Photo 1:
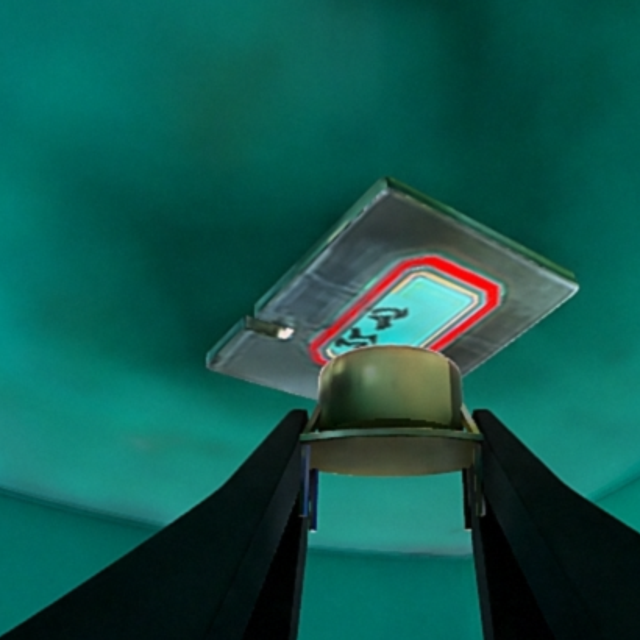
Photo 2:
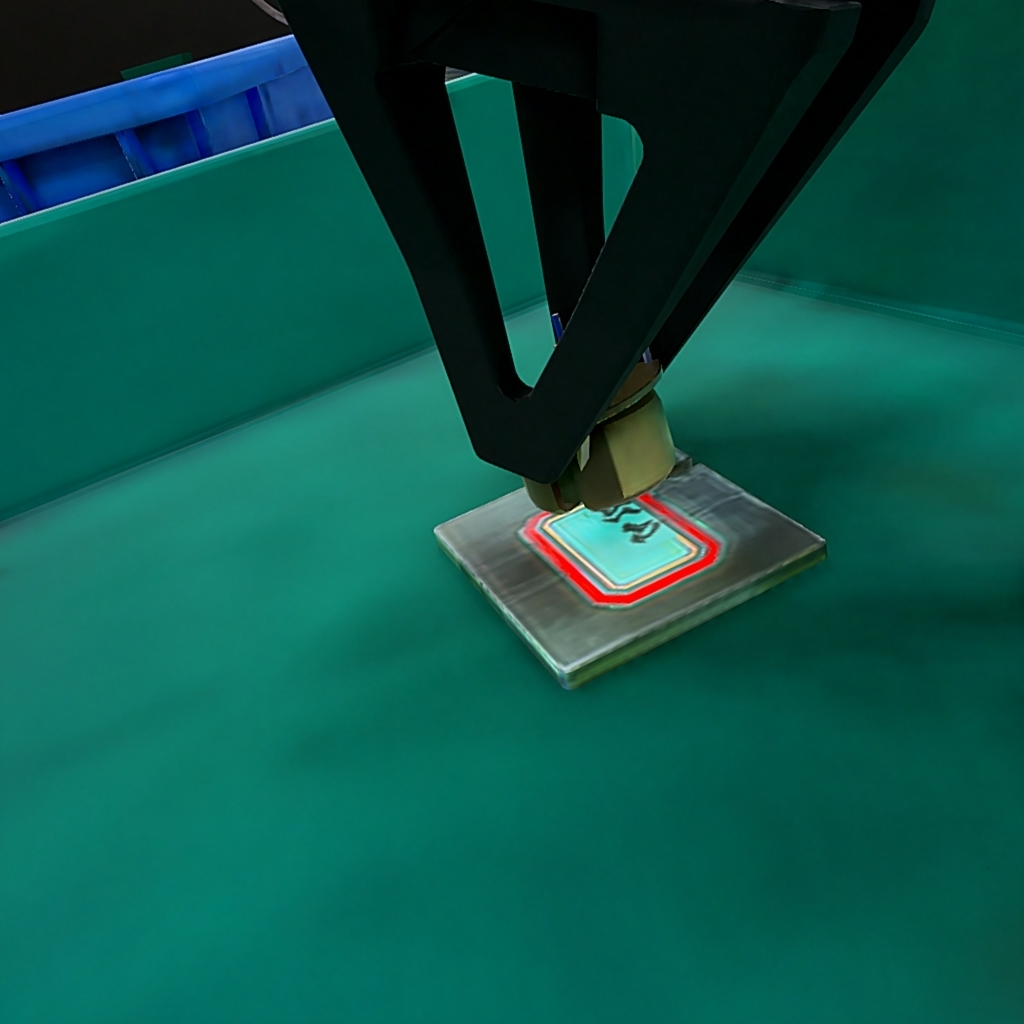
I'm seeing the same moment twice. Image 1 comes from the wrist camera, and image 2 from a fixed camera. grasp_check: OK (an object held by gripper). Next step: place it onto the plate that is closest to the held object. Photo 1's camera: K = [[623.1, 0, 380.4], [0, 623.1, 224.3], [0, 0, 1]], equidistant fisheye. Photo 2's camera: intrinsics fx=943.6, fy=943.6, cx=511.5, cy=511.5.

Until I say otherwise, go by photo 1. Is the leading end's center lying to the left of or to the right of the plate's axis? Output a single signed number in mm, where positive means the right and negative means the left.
-1
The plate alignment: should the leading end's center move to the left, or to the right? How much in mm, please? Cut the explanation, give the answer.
1 mm right
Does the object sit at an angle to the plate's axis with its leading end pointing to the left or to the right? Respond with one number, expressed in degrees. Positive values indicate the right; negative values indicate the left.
7.6
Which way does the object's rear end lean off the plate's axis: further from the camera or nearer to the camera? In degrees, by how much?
7.7 degrees further
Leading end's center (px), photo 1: [390, 368]
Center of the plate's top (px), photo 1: [389, 333]
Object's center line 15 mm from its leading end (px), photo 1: [390, 445]
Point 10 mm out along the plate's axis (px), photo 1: [396, 376]
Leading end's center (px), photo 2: [605, 488]
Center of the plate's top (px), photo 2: [613, 529]
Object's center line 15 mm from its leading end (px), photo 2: [581, 409]
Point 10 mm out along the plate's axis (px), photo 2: [602, 482]
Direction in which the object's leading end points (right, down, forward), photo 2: [0.31, 0.90, 0.31]
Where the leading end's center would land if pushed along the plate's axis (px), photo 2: [614, 526]
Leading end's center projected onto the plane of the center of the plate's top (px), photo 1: [384, 334]
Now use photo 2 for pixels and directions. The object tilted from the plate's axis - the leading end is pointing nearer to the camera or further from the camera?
Nearer
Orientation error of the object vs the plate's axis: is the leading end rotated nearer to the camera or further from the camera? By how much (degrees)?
10.1 degrees nearer
